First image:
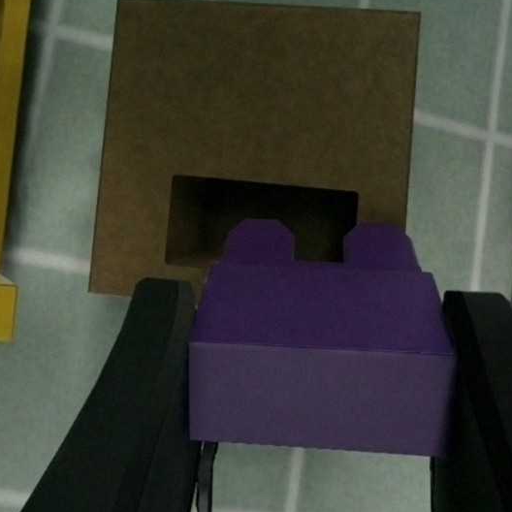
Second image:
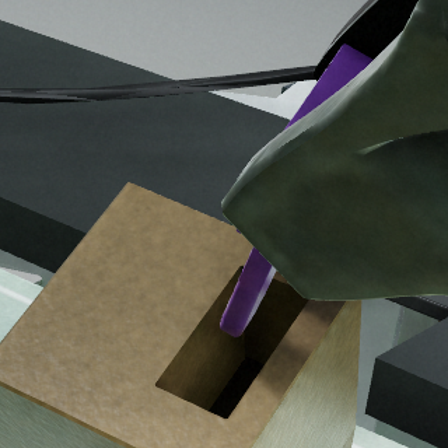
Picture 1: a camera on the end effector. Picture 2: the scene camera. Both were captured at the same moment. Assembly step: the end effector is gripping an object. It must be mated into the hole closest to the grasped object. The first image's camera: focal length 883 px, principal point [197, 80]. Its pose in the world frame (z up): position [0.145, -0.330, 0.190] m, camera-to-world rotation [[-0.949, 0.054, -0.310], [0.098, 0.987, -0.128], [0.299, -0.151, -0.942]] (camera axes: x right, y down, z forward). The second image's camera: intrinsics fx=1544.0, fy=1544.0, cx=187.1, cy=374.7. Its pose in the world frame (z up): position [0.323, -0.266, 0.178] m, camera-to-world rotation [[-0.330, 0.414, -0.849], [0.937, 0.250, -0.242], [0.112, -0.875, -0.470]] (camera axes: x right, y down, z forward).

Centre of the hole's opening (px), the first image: [259, 228]
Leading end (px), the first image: [318, 232]
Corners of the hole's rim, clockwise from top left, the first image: [172, 173], [358, 191], [351, 286], [164, 264]
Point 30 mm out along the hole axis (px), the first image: [226, 242]
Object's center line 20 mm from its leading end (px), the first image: [319, 286]
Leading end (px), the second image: [257, 288]
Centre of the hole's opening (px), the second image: [234, 339]
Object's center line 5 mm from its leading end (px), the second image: [265, 272]
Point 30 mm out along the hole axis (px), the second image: [226, 226]
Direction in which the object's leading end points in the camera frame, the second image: [-0.22, 0.49, 0.84]
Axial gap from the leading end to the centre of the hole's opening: 3.3 mm
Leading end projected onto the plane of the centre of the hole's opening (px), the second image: [258, 299]
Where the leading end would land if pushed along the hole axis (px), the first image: [320, 230]
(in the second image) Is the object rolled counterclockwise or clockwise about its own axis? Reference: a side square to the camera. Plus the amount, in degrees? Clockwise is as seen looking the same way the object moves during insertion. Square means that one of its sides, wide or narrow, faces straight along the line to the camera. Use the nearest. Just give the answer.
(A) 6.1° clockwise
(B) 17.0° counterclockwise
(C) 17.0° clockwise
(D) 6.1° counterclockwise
A
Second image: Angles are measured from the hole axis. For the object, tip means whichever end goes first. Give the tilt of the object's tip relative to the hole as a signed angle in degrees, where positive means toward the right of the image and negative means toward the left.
-16.2°
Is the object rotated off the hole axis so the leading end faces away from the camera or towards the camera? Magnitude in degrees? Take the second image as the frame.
4.2° away
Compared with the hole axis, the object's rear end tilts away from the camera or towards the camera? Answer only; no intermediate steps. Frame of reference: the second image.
Towards
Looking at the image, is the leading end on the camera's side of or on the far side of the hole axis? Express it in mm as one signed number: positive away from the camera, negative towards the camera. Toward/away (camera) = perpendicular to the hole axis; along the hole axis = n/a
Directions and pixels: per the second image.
+8.2
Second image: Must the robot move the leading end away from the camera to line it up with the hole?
No
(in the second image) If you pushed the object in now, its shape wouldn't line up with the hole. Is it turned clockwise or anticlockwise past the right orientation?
It's turned anticlockwise past it.
